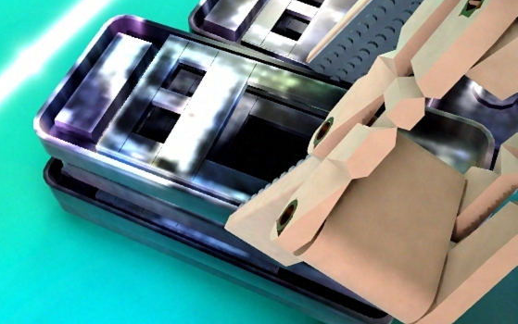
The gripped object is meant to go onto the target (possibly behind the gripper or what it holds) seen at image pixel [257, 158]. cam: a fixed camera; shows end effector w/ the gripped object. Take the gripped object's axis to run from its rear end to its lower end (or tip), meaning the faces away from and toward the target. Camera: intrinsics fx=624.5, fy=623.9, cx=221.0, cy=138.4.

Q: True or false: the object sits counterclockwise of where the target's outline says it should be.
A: True.
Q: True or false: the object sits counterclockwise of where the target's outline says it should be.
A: True.
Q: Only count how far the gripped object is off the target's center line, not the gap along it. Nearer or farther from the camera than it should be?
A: nearer
